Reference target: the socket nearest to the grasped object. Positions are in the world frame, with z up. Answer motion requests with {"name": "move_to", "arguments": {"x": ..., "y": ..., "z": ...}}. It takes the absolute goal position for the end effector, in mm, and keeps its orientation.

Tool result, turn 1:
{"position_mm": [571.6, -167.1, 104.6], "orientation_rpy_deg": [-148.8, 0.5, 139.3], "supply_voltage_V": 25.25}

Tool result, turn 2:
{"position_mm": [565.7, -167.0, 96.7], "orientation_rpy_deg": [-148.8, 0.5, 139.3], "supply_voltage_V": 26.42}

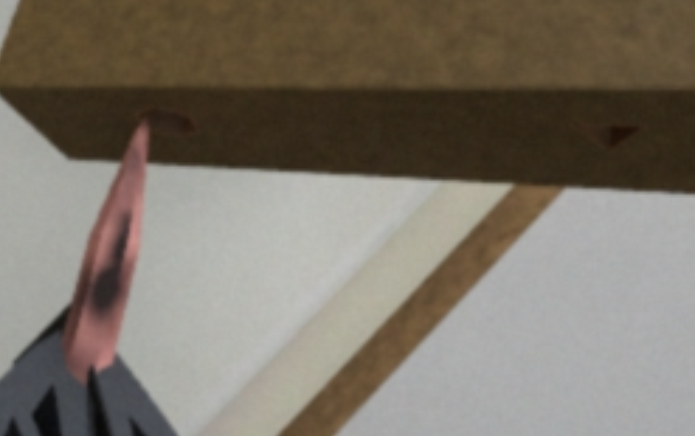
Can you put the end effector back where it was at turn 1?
{"name": "move_to", "arguments": {"x": 571.6, "y": -167.1, "z": 104.6}}
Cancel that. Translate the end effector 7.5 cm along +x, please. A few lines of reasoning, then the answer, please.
Now at [565.7, -167.0, 96.7]
Move by [75.0, 0.0, 0.0]
x: 565.7 + 75.0 = 640.7
y: -167.0 + 0.0 = -167.0
z: 96.7 + 0.0 = 96.7
=> {"name": "move_to", "arguments": {"x": 640.7, "y": -167.0, "z": 96.7}}
